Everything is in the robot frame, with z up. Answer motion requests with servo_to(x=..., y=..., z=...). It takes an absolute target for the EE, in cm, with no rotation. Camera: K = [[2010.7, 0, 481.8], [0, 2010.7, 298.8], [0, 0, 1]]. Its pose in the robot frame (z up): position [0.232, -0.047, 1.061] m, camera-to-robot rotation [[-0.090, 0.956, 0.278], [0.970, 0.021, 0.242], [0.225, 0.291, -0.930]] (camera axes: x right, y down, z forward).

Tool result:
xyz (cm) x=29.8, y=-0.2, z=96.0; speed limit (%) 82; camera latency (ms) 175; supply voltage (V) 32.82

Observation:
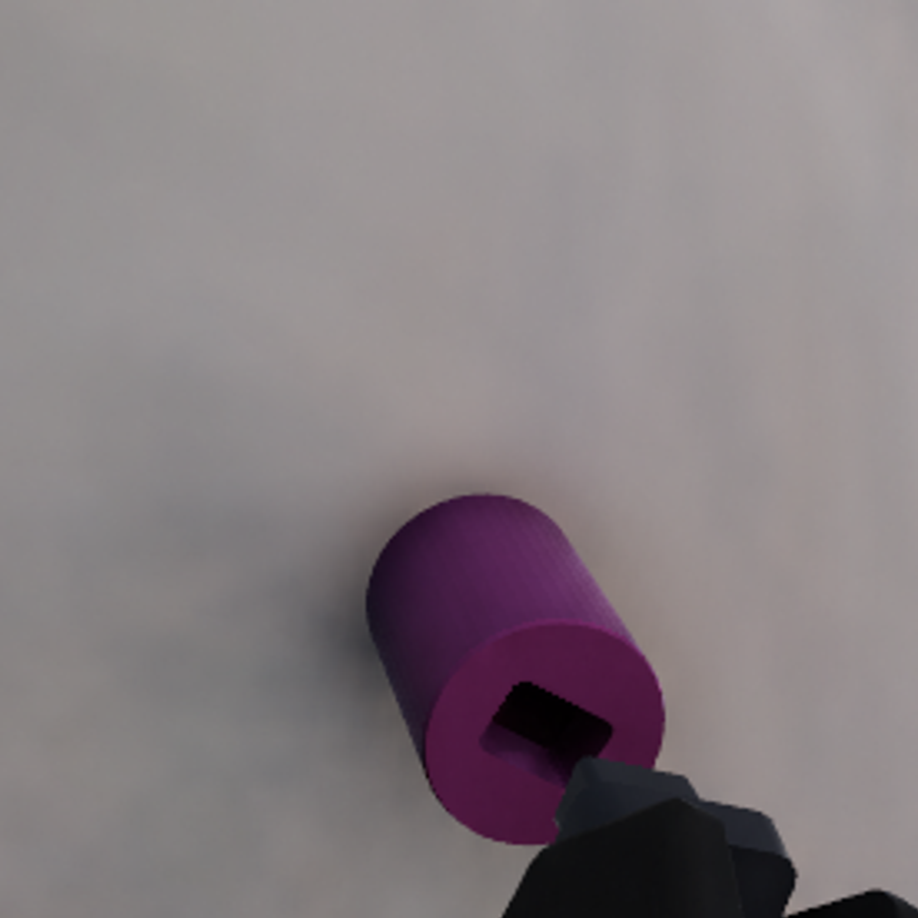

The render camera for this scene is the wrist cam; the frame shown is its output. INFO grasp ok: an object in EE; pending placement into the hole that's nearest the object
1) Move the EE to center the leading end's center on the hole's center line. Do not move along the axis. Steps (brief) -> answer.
Now at x=29.8, y=-0.2, z=96.0
Move by x=0.9, y=0.2, z=0.0
x: 29.8 + 0.9 = 30.7
y: -0.2 + 0.2 = 0.0
z: 96.0 + 0.0 = 96.0
Answer: servo_to(x=30.7, y=0.0, z=96.0)

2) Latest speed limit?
82%

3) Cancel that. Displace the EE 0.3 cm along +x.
servo_to(x=30.1, y=-0.2, z=96.0)
